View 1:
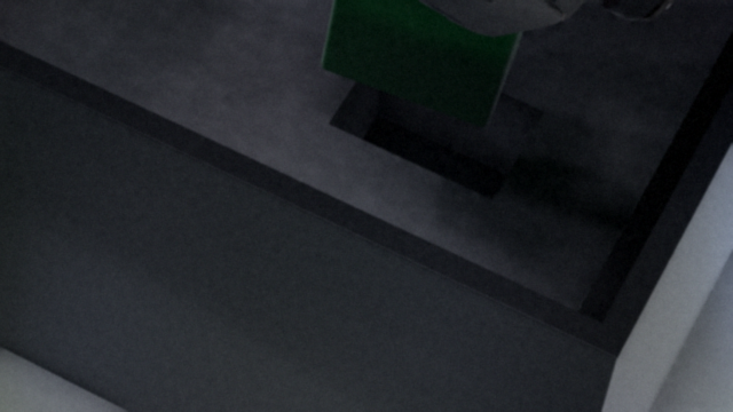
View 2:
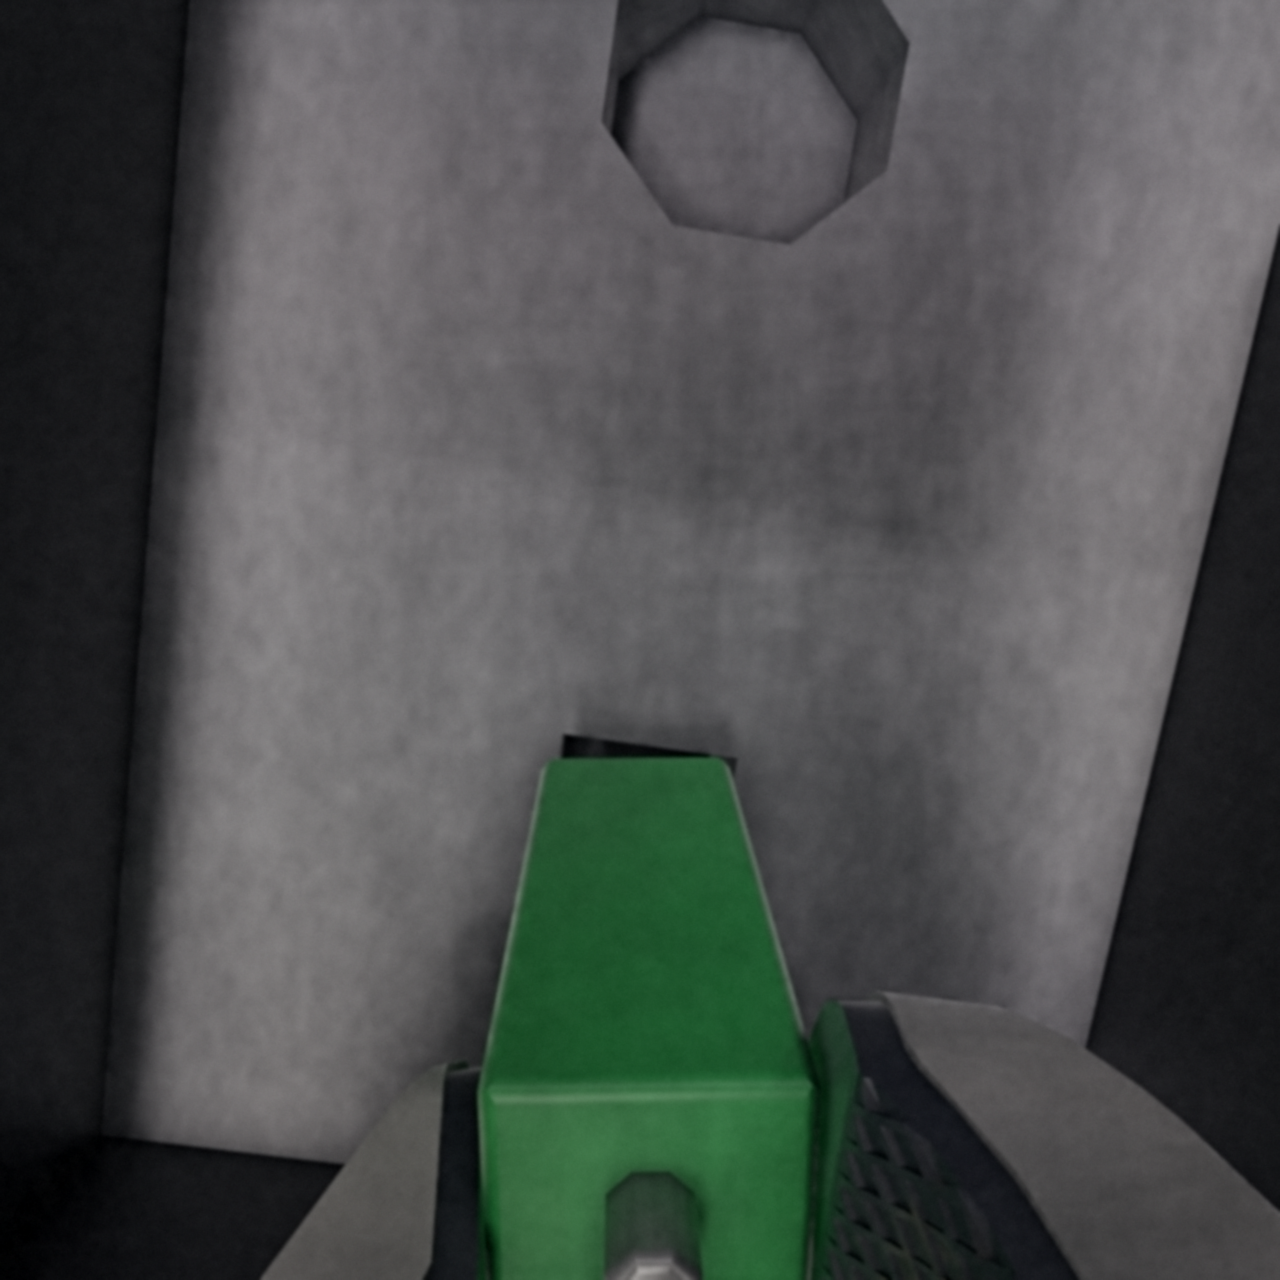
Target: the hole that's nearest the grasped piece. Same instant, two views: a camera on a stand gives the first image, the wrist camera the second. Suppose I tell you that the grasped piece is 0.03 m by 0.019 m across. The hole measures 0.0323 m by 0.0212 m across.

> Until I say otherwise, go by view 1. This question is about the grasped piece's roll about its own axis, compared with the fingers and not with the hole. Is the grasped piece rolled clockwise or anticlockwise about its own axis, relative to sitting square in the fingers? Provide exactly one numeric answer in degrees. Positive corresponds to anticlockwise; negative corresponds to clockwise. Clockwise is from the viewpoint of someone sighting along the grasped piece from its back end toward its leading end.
0
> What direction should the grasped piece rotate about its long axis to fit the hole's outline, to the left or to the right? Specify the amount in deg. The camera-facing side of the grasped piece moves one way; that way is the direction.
Left, 9 degrees
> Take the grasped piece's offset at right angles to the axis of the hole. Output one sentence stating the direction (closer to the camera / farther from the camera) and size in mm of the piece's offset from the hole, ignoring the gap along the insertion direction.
The piece is 1.4 mm farther from the camera.
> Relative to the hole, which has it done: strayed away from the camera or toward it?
away
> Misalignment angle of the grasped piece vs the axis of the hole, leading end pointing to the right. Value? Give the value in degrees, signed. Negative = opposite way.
-5
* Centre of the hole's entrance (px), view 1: (437, 118)
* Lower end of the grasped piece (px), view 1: (419, 59)
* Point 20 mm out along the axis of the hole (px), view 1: (445, 50)
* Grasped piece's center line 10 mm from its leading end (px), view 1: (428, 25)
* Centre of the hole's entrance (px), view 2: (630, 873)
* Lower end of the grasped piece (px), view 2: (635, 887)
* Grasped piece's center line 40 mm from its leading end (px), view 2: (645, 1177)
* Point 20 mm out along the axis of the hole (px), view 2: (632, 949)
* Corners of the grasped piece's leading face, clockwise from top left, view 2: (542, 754), (728, 753), (722, 1011), (548, 1013)
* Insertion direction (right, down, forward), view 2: [-0.02, -0.16, 0.99]
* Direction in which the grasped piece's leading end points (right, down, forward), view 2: [-0.02, -0.25, 0.97]
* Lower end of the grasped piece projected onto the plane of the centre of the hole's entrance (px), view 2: (633, 838)
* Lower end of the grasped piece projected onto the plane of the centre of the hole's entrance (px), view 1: (414, 109)
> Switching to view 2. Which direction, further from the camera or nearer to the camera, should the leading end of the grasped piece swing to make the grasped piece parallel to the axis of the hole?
Further
